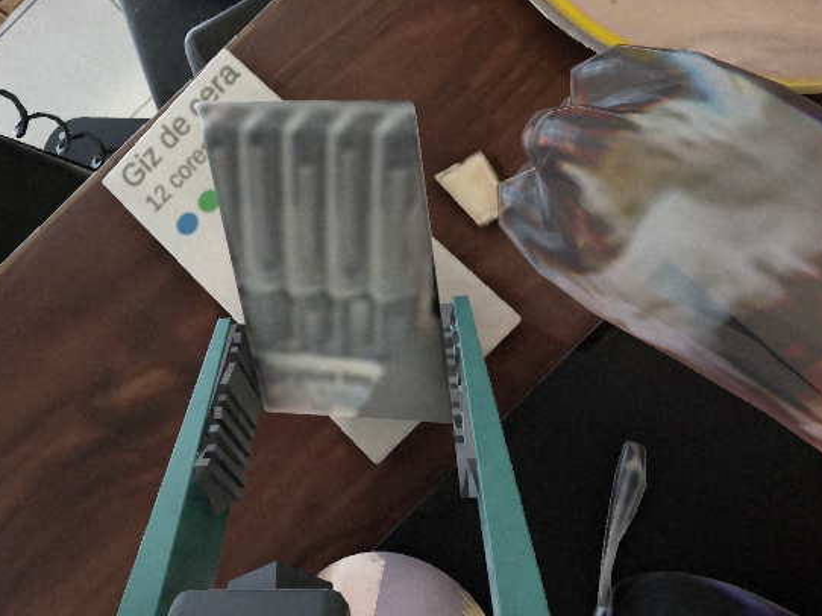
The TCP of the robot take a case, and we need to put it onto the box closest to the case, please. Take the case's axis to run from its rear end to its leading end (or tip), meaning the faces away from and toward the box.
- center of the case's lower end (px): [342, 261]
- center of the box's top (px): [292, 243]
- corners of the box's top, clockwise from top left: [223, 45], [524, 318], [372, 475], [99, 181]
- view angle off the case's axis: 19.1°
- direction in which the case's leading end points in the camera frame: [0.13, -0.27, 0.95]
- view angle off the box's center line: 18.6°
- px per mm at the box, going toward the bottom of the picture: 2.4
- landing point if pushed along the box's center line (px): [364, 272]
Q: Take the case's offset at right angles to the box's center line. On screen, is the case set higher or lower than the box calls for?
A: lower
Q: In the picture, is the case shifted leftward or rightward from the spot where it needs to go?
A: It's shifted rightward.
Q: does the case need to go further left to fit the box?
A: yes
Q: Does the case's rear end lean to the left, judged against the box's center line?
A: no
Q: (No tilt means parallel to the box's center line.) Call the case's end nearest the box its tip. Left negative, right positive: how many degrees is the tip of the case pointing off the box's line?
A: -1.8°
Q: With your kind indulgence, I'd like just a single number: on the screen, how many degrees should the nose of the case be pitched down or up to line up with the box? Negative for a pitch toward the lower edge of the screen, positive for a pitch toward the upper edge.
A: -22.5°
